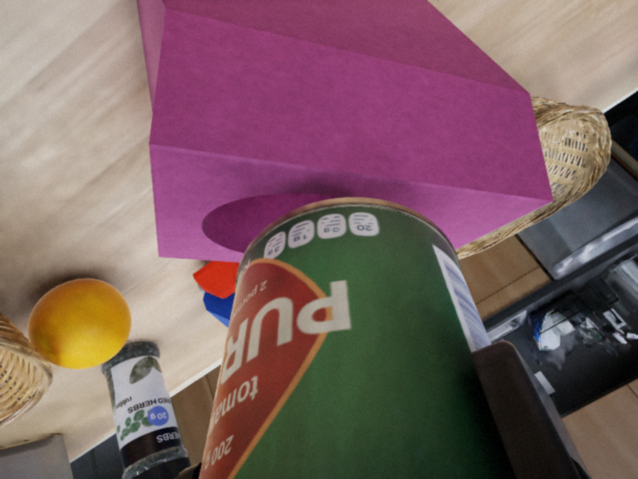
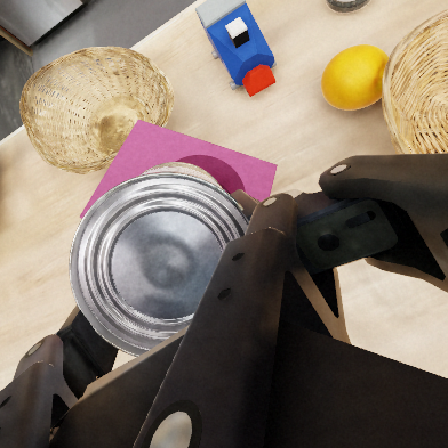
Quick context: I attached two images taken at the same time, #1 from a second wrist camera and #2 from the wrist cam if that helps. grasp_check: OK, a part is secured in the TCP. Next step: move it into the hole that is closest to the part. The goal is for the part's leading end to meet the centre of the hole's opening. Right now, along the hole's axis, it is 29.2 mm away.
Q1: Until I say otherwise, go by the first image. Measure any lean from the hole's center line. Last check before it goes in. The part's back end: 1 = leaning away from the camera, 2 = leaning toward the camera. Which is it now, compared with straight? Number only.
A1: 2
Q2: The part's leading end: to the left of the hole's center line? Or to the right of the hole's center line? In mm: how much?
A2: 17 mm right
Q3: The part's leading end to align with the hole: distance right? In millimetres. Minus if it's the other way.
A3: -17
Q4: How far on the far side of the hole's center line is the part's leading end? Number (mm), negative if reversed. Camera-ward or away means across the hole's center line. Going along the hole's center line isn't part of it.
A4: -28
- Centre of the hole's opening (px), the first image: (294, 232)
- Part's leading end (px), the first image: (347, 289)
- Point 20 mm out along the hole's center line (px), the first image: (294, 282)
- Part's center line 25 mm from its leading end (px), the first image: (354, 359)
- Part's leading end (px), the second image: (175, 214)
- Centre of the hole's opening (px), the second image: (200, 193)
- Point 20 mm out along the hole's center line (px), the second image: (203, 182)
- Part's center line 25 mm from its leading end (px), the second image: (173, 226)
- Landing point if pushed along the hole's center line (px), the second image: (176, 227)
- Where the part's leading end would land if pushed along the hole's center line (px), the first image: (343, 201)
